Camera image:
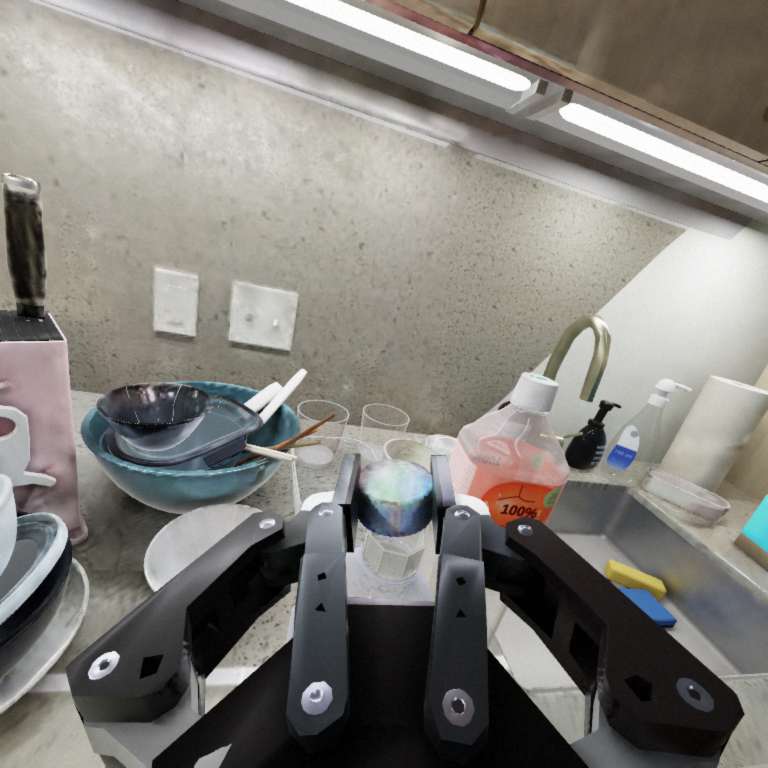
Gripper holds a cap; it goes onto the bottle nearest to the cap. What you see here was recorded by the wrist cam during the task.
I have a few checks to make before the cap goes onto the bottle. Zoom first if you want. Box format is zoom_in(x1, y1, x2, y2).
zoom_in(320, 450, 470, 600)
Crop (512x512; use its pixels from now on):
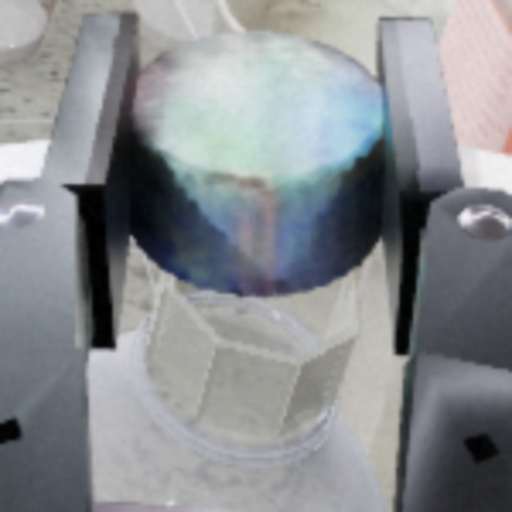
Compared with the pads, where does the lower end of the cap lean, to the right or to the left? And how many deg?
Left, 1 degree
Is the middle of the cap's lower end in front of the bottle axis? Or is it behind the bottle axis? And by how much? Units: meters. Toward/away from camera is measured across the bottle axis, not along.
In front, 0.0054 m
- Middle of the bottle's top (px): [262, 281]
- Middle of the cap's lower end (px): [254, 204]
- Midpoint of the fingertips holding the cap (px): [257, 77]
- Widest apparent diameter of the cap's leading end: 262 px
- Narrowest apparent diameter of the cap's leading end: 173 px
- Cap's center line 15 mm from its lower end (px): [256, 104]
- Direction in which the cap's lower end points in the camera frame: [-0.01, 0.95, 0.32]
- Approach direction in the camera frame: [-0.23, 0.92, 0.33]
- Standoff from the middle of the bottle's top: 0.0154 m
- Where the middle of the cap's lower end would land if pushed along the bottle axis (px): [227, 298]
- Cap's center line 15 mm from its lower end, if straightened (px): [283, 107]
